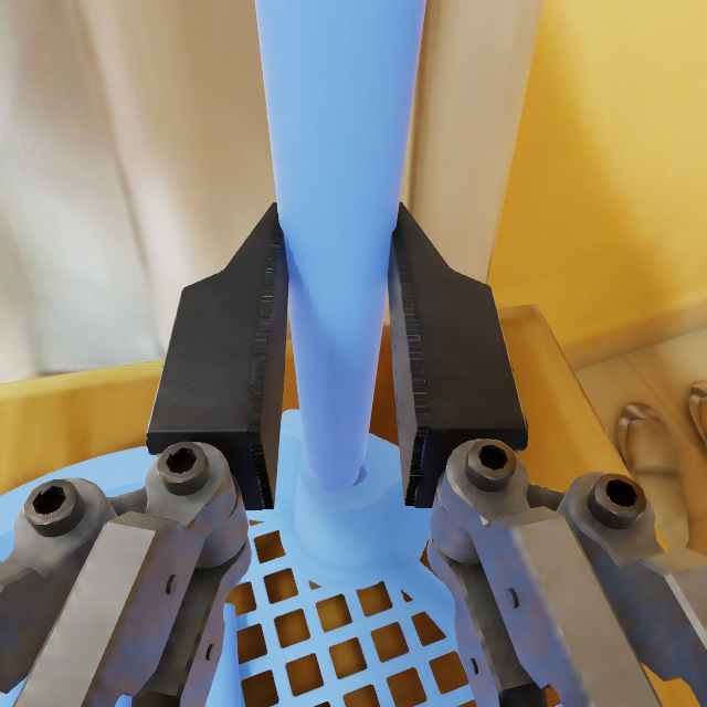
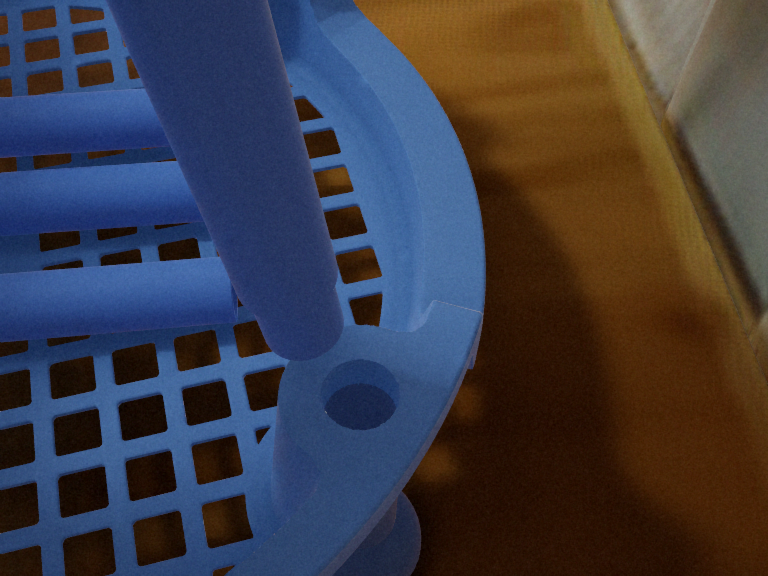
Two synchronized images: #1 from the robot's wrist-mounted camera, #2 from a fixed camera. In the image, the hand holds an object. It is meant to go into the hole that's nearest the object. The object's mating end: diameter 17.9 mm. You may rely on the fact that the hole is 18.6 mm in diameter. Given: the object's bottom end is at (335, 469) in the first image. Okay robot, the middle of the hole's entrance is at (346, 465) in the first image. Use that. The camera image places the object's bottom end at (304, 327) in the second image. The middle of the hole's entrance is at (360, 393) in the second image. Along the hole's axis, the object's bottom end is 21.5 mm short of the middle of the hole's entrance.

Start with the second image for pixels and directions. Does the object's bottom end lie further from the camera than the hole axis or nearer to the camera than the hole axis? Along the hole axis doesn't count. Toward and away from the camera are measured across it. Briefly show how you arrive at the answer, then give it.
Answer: The second image: bottom at (304, 327), hole at (360, 393)
The first image: bottom at (335, 469), hole at (346, 465)
Let g be the gap along the axis, d the offset away from the second image's camera, and s the offset to the right in the second image
s ≈ -12.1 mm
In the second image it looks 14.5 mm out along the axis: 0.47 g + 0.88 d + 0.05 s = 14.5
In the first image it looks -4.2 mm across the axis (right is positive): -0.99 d - 0.13 s = -4.2
Solving: g = 21.2 mm, d = 5.8 mm
Answer: further
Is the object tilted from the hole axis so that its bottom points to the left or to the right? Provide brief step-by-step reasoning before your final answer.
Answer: Bottom at (304, 327)
50 mm back along its center line: (252, 180)
If it were straight, that would be at (290, 176)
The difference has a component of 37.9 px to the left
At about 5.73 px/mm, that's 37.9 / 5.73 = 6.6 mm
Its top leans asin(6.6 / 50) = 8° that way, so its bottom points to the right
Answer: right
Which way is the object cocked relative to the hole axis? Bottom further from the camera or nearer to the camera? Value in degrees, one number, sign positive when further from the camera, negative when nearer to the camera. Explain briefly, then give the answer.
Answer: Bottom at (304, 327)
50 mm back along its center line: (252, 180)
If it were straight, that would be at (290, 176)
The difference has a component of 1.3 px nearer to the camera
At about 4.3 px/mm, that's 1.3 / 4.3 = 0.3 mm
Its top leans asin(0.3 / 50) = 0° that way
Answer: 0
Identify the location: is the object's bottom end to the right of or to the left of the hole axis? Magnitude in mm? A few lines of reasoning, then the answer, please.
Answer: Bottom at (304, 327), hole at (360, 393)
Gap along the axis ≈ 21.5 mm
Pushed straight in, it lands at (308, 375)
Its miss has a component of 50.7 px to the left
Scale that way ≈ 4.19 px/mm
Offset = 50.7 / 4.19 = 12.1 mm
Answer: left, 12.1 mm
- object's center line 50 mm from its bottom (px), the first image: (335, 413)
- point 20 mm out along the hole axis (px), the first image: (346, 441)
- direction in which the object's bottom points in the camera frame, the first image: [-0.03, 0.51, 0.86]
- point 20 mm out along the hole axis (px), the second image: (360, 350)
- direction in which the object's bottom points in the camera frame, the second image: [0.11, 0.55, 0.83]
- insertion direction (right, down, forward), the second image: [-0.02, 0.57, 0.82]
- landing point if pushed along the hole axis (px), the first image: (336, 494)
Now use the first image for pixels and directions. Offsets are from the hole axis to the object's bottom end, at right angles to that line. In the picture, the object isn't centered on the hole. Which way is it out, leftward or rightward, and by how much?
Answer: Leftward, 4.4 mm
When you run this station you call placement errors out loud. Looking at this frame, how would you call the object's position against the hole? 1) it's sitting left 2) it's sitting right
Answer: 1
